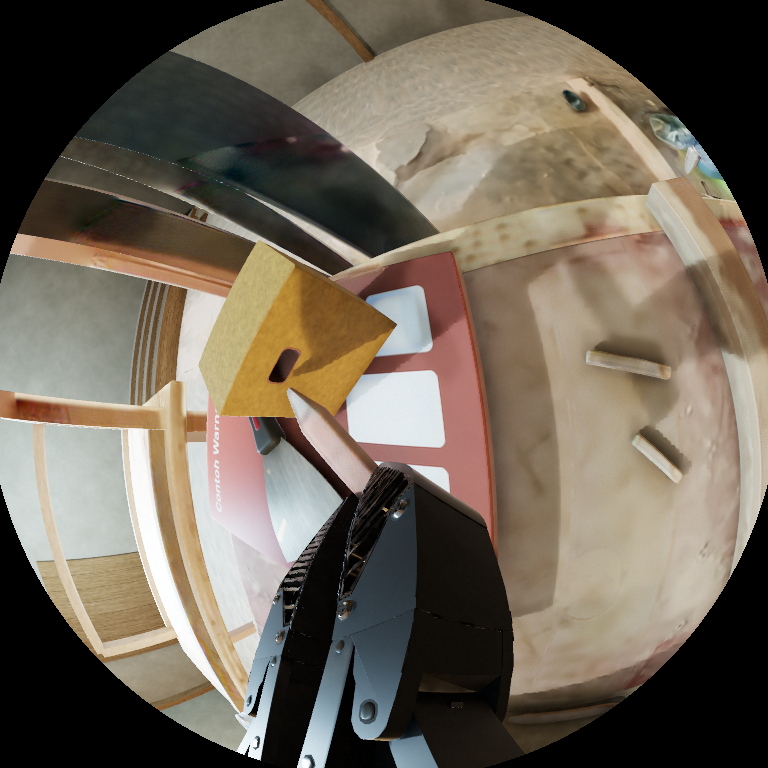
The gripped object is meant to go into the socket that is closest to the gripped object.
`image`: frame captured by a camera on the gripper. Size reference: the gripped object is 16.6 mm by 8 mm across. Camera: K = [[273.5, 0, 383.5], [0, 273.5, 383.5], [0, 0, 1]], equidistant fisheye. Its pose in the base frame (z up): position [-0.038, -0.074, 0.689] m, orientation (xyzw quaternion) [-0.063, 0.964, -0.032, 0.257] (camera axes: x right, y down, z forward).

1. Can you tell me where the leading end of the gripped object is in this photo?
(288, 389)
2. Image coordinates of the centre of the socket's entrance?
(284, 366)
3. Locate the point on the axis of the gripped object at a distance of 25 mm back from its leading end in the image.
(318, 425)
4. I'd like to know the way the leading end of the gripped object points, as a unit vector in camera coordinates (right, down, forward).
[-0.68, -0.67, 0.29]
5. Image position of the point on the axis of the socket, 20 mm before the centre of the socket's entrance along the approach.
(304, 391)
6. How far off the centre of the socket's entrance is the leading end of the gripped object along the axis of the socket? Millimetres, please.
7 mm
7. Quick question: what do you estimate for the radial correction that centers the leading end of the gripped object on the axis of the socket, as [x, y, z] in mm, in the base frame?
[-4.5, -7.3, 4.1]
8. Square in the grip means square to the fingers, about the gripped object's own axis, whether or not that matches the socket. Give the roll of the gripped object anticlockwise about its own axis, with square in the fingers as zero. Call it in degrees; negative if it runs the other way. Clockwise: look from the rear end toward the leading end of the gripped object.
+4
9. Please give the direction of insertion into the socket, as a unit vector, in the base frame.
[0.85, -0.52, 0.00]
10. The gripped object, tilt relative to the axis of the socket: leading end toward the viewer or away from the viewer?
Toward
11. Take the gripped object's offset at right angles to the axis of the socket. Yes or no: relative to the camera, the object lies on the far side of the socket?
Yes
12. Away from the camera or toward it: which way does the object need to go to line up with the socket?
toward
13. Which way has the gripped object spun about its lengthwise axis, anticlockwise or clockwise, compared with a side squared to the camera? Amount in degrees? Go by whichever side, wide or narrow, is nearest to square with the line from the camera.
35° anticlockwise
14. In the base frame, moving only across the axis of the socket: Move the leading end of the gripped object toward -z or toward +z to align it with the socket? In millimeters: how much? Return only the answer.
4 mm +z
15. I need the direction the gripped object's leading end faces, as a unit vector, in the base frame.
[0.80, -0.58, 0.15]
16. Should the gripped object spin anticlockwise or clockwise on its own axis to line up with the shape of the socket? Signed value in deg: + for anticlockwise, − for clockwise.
-2
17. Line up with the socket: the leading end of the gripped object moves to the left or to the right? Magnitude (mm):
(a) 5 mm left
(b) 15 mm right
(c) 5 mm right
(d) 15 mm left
c
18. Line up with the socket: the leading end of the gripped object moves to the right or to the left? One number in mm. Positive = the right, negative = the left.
+5
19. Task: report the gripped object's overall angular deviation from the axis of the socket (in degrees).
10
